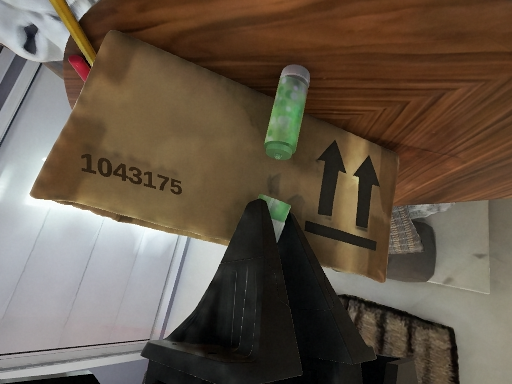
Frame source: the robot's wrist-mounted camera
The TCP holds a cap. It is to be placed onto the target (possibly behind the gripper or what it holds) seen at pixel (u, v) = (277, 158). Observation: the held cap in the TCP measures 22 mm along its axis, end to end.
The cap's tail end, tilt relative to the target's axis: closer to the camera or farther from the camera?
Farther

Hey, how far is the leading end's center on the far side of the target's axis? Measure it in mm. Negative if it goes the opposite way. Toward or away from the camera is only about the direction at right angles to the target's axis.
1.6

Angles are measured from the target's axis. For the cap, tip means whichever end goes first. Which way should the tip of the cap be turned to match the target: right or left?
Left

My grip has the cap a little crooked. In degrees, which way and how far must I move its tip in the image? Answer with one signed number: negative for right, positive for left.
10°
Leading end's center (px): (275, 199)
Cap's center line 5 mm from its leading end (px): (271, 208)
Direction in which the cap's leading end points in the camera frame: [0.37, -0.93, 0.06]
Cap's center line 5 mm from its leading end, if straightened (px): (273, 208)
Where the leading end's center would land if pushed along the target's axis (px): (283, 160)
